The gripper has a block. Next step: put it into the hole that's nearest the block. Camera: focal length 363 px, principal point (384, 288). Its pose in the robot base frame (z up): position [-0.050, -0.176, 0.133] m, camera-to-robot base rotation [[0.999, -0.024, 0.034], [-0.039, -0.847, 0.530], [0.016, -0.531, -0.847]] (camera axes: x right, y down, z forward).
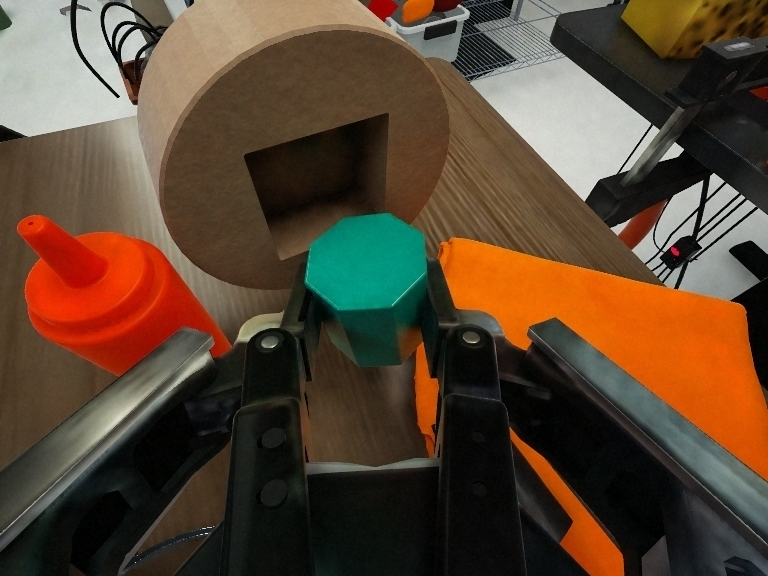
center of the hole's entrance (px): (328, 194)
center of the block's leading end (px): (373, 253)
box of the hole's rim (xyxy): [242, 112, 389, 261]
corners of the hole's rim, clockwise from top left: (242, 154), (389, 112), (384, 221), (280, 261)
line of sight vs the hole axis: 46°
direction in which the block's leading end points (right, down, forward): [-0.04, -0.81, 0.58]
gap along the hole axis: 8.0 mm
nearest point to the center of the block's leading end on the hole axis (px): (339, 211)
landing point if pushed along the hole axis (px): (363, 238)
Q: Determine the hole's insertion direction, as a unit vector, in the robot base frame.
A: [-0.45, 0.89, 0.00]
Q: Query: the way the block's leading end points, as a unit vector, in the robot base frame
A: [0.00, 1.00, -0.07]
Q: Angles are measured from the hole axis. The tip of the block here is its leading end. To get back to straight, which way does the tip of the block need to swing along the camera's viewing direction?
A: Toward the camera
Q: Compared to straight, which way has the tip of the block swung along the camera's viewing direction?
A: Away from the camera
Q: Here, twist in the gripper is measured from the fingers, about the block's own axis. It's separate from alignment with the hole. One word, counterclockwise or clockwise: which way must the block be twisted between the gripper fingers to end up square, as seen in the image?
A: clockwise
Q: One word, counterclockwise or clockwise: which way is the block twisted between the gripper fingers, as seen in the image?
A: counterclockwise
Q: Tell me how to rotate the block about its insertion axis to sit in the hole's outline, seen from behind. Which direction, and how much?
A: Clockwise, 7 degrees
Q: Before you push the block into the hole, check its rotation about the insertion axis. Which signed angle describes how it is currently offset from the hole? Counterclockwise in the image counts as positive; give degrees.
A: +7°
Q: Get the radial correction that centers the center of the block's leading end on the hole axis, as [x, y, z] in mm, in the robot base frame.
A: [-10.3, -5.1, 28.0]
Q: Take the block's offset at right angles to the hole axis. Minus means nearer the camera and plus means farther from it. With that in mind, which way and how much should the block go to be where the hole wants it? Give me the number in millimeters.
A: -30.2 mm
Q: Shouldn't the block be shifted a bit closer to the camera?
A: Yes
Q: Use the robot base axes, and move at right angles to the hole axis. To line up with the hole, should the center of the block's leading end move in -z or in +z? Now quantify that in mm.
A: +z, 28.0 mm
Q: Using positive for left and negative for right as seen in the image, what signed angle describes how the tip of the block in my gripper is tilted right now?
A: -23°
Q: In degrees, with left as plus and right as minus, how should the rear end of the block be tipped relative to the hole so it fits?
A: -23°
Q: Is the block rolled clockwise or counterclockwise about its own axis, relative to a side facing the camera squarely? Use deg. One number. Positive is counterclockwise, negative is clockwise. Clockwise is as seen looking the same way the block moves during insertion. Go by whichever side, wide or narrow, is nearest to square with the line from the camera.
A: 6
